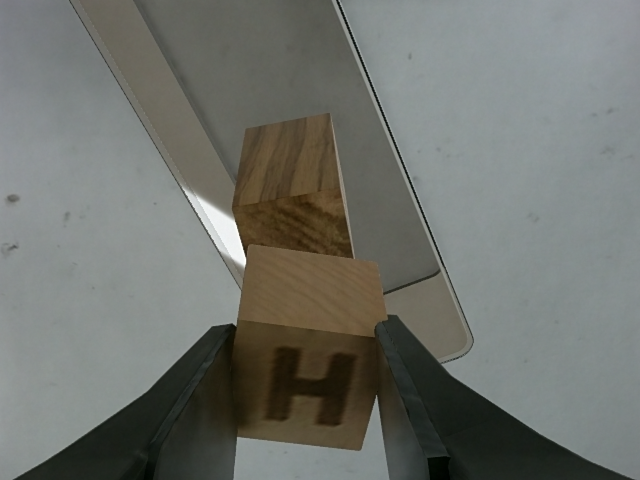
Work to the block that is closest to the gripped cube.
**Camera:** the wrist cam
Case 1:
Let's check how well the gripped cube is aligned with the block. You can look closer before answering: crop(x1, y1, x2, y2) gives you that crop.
crop(60, 110, 430, 480)
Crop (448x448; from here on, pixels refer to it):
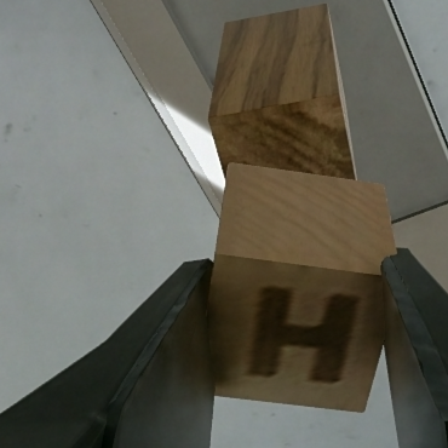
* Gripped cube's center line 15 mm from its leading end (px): (294, 284)

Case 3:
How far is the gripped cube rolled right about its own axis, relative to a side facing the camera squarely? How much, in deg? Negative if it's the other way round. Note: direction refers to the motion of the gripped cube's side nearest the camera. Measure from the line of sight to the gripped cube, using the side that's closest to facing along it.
+9.2

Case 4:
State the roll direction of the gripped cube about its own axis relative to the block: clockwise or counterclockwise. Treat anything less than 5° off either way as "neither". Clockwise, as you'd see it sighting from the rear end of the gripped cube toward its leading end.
Clockwise
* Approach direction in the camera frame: [-0.03, -0.50, 0.87]
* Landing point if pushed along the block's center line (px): (293, 165)
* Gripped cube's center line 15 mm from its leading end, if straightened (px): (295, 286)

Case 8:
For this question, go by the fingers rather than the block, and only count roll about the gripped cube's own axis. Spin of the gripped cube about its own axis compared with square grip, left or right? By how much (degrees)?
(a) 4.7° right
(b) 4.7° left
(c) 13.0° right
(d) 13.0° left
c

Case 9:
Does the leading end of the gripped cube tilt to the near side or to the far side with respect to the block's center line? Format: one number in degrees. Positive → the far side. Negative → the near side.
+1.4
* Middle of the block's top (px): (286, 163)
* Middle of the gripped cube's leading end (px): (294, 237)
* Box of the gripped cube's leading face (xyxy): [210, 160, 385, 306]
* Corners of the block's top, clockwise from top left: (206, 117), (340, 93), (361, 206), (237, 227)
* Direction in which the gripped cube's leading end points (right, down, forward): [-0.02, -0.47, 0.88]
